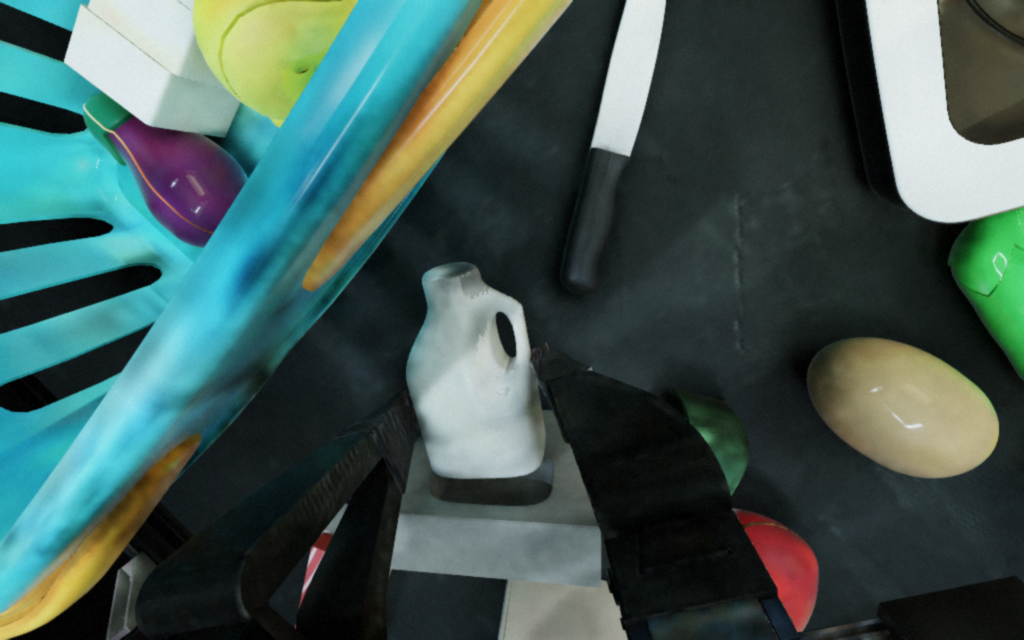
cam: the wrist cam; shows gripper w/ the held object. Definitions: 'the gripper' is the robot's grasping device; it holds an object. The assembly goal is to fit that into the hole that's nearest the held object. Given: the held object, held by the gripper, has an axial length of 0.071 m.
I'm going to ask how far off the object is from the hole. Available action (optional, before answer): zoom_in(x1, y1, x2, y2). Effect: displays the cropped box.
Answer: zoom_in(250, 200, 640, 590)
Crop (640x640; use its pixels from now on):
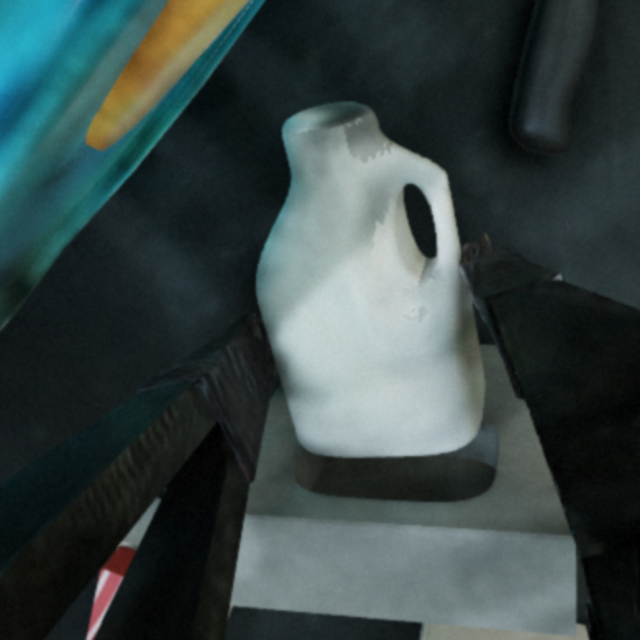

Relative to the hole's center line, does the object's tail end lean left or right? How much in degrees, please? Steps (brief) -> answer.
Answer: Leading end at (394, 414)
50 mm back along its center line: (350, 215)
If it were straight, that would be at (378, 202)
The difference has a component of 28.2 px left
At about 4.92 px/mm, that's 28.2 / 4.92 = 5.7 mm
Its tail end leans asin(5.7 / 50) = 7° that way, so its leading end points right
Final answer: left, 7 degrees

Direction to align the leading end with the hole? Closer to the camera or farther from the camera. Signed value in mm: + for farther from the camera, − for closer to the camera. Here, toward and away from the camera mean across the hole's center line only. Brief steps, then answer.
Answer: Leading end at (394, 414), hole at (399, 452)
Gap along the axis ≈ 6.3 mm
Pushed straight in, it lands at (396, 438)
Its miss has a component of 14.0 px farther from the camera
Scale that way ≈ 2.63 px/mm
Offset = 14.0 / 2.63 = 5.3 mm
Final answer: -5.3

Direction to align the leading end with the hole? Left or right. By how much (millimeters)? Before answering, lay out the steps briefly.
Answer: Leading end at (394, 414), hole at (399, 452)
Gap along the axis ≈ 6.3 mm
Pushed straight in, it lands at (396, 438)
Its miss has a component of 1.8 px left
Scale that way ≈ 4.45 px/mm
Offset = 1.8 / 4.45 = 0.4 mm
Final answer: right, 0.4 mm

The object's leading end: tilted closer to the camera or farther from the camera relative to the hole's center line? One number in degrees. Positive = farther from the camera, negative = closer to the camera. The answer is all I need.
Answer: 7
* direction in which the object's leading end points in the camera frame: [0.16, 0.91, 0.38]
